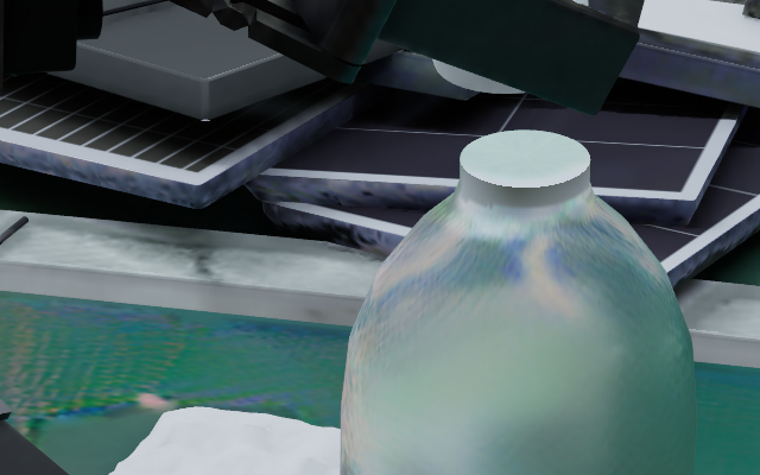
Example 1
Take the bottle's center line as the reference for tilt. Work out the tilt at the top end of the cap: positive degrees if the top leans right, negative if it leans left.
-2°
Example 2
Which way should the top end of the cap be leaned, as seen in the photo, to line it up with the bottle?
Right
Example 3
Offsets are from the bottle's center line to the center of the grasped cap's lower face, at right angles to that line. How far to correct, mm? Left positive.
-3.2 mm
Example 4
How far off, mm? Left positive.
3.2 mm
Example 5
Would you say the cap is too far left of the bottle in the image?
Yes
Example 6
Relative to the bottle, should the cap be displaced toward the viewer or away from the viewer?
Away from the viewer
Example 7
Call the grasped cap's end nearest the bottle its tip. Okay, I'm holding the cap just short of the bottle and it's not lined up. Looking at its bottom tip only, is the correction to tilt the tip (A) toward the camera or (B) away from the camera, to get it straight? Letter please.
A
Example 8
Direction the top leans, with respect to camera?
Toward the camera.
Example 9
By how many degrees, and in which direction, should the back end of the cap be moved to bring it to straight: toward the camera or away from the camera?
2°, away from the camera
